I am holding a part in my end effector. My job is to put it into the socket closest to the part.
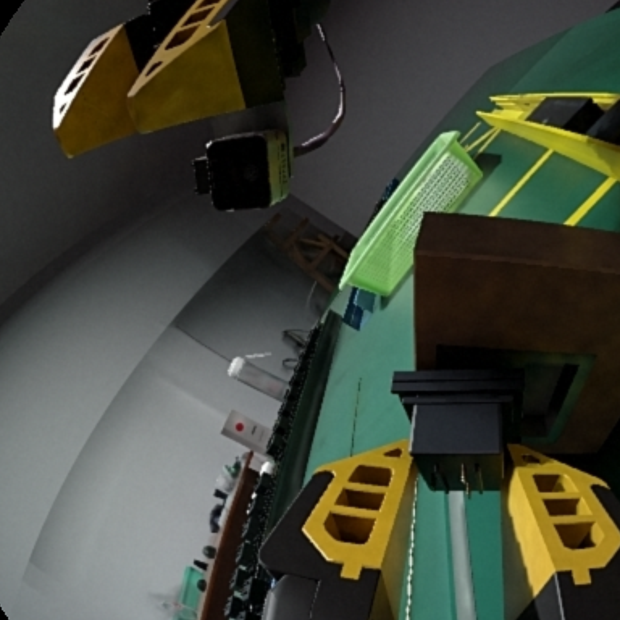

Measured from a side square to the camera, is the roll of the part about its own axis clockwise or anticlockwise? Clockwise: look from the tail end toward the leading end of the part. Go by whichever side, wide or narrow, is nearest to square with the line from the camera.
anticlockwise
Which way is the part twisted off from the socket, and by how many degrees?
Counterclockwise, 10°
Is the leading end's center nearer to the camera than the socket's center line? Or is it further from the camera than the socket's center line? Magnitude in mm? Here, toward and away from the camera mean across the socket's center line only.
nearer, 5.1 mm
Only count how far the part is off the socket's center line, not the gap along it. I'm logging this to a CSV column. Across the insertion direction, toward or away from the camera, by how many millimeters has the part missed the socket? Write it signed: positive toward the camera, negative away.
5.1
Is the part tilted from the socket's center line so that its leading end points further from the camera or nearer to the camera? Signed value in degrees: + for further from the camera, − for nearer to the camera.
-7
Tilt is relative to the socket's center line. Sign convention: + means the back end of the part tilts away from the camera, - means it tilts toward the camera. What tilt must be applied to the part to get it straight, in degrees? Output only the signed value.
-7
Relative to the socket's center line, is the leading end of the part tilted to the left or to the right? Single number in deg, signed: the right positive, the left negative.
1
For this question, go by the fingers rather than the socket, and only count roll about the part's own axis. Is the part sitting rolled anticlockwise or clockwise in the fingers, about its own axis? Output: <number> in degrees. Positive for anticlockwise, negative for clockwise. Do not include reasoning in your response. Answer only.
10
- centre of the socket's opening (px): (506, 403)
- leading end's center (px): (463, 404)
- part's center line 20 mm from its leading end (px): (461, 454)
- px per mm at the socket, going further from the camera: 1.6
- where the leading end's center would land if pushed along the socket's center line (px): (464, 396)
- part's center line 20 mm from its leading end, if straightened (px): (462, 451)
